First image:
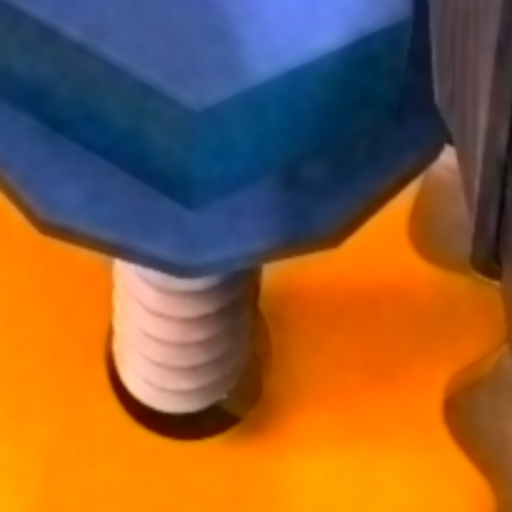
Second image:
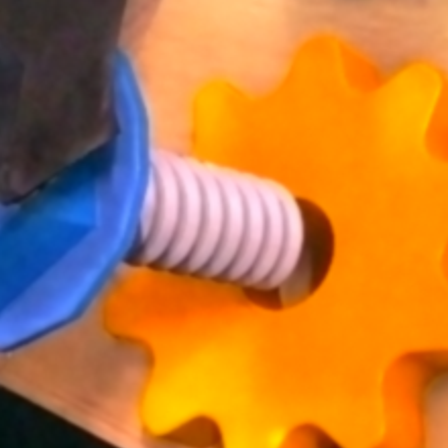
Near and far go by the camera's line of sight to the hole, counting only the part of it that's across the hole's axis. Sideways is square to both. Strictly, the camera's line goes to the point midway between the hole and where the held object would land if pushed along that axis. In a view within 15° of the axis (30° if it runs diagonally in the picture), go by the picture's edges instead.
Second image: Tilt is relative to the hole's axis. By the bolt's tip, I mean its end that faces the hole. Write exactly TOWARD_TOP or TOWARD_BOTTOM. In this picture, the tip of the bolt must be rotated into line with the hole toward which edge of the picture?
TOWARD_BOTTOM
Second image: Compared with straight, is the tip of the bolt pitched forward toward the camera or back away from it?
The tip is pitched back away from the camera.
